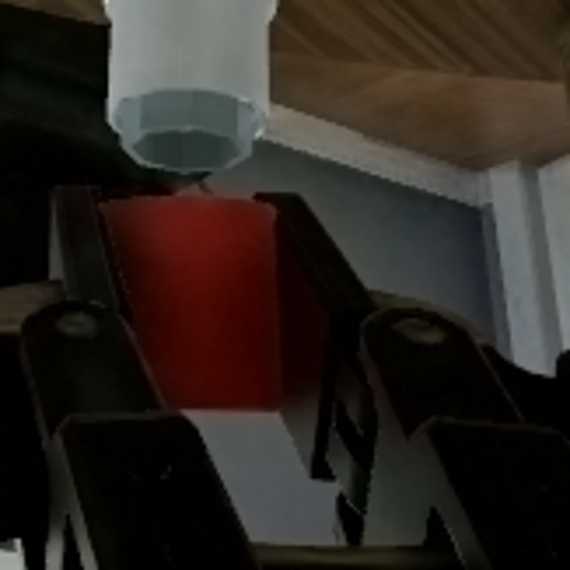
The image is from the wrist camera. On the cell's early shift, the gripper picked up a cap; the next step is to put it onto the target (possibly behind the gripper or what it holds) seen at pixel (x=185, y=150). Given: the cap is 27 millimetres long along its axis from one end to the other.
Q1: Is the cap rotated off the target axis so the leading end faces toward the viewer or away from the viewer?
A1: toward
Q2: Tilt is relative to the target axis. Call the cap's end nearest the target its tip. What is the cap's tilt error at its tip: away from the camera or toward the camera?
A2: The tip is off by 10° toward the camera.
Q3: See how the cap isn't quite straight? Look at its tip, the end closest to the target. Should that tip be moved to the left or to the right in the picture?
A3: Right
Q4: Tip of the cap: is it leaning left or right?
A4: Left.
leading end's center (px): (179, 212)
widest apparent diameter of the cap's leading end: 191 px
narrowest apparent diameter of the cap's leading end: 32 px
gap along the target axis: 10.4 mm
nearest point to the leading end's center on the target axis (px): (184, 218)
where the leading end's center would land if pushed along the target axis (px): (181, 143)
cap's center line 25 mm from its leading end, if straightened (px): (175, 394)
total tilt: 10°
